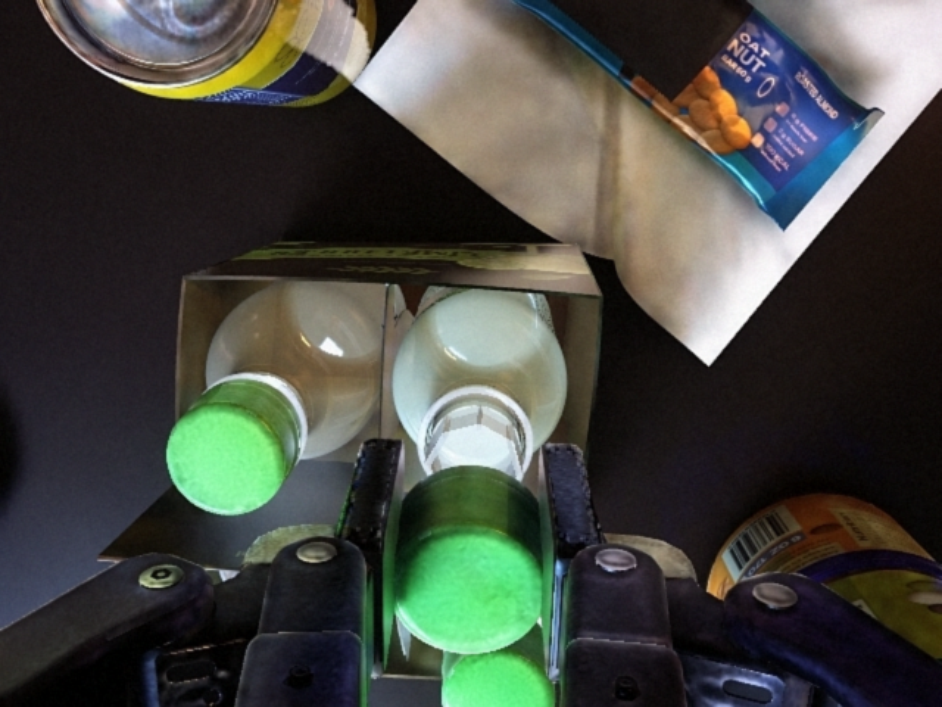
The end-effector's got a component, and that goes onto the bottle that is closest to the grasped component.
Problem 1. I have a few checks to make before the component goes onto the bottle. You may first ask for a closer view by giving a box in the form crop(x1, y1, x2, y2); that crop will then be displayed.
crop(330, 330, 620, 620)
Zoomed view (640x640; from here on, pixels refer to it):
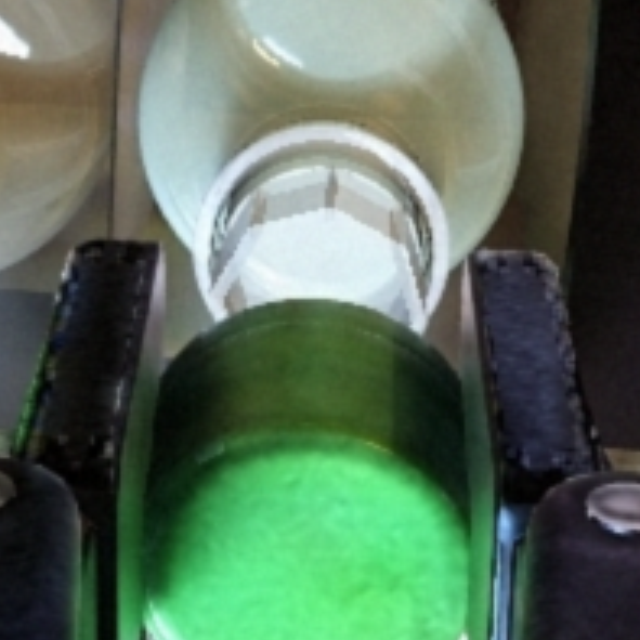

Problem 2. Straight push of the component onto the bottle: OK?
No. Tilt the component's rear end 9° nearer to the camera, pivoting on its leading end. Shift the component 2.6 mm further from the camera. Then push it straight on.

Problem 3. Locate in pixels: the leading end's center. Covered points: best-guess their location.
[310, 443]

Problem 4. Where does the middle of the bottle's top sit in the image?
[317, 310]

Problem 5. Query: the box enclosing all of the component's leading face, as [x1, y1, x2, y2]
[144, 296, 476, 582]

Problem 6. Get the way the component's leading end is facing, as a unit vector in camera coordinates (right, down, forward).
[0.02, -0.37, 0.93]

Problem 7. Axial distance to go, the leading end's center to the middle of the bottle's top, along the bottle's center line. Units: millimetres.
36.8 mm

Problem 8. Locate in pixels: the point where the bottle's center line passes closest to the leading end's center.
[305, 474]

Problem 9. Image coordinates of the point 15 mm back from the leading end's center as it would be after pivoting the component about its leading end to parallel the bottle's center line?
[304, 529]
